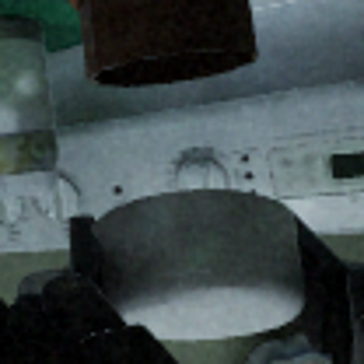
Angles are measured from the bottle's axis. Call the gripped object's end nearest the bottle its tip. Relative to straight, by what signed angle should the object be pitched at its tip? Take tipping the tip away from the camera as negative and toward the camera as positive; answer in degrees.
+26.3°
